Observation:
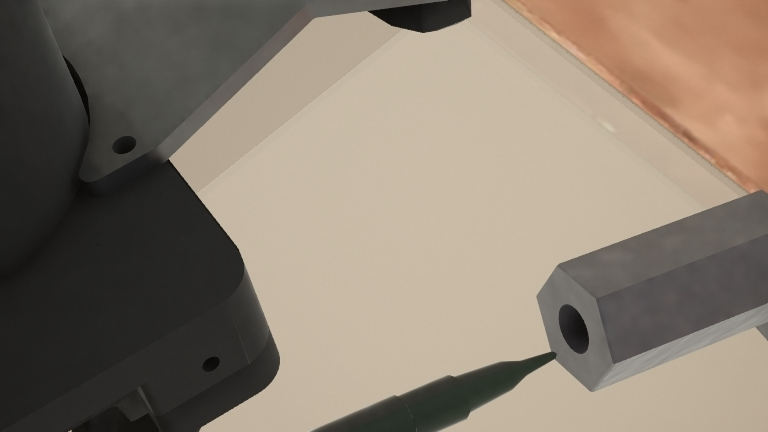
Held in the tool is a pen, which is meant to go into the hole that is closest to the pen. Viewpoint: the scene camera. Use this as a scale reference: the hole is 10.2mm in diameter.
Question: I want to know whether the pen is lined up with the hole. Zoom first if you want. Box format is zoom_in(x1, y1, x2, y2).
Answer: zoom_in(370, 182, 620, 432)
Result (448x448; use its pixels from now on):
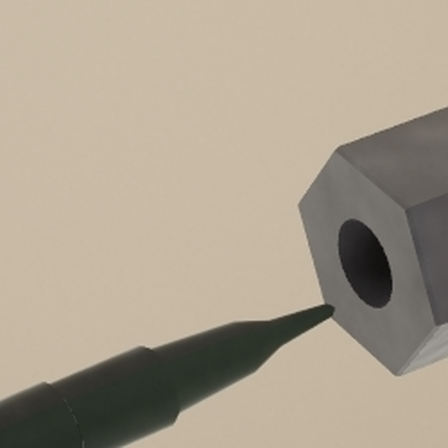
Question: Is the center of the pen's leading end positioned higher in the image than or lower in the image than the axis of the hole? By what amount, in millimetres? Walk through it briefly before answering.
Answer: Leading end at (336, 306), hole at (364, 263)
Gap along the axis ≈ 6.6 mm
Pushed straight in, it lands at (386, 287)
Its miss has a component of 29.8 px toward the bottom of the picture
Scale that way ≈ 9.25 px/mm
Offset = 29.8 / 9.25 = 3.2 mm
So: Lower, 3.2 mm
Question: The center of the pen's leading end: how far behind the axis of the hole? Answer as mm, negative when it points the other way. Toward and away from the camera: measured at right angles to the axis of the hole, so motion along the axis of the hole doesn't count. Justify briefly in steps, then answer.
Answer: Leading end at (336, 306), hole at (364, 263)
Gap along the axis ≈ 6.6 mm
Pushed straight in, it lands at (386, 287)
Its miss has a component of 11.4 px toward the viewer
Scale that way ≈ 4.47 px/mm
Offset = 11.4 / 4.47 = 2.6 mm
So: -2.6
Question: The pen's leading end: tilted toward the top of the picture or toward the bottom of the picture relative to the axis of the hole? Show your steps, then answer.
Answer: Leading end at (336, 306)
30 mm back along its center line: (96, 411)
If it were straight, that would be at (98, 399)
The difference has a component of 10.3 px toward the bottom of the picture
At about 9.65 px/mm, that's 10.3 / 9.65 = 1.1 mm
Its back end leans asin(1.1 / 30) = 2° that way, so its leading end points toward the top of the picture
So: Up
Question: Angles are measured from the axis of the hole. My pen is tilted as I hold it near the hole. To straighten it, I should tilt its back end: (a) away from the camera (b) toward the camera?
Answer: b
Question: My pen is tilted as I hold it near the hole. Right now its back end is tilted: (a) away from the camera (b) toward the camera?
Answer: a
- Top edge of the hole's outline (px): (347, 219)
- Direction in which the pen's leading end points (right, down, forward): [0.87, -0.34, 0.37]
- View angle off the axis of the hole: 61°
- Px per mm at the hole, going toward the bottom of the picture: 9.2
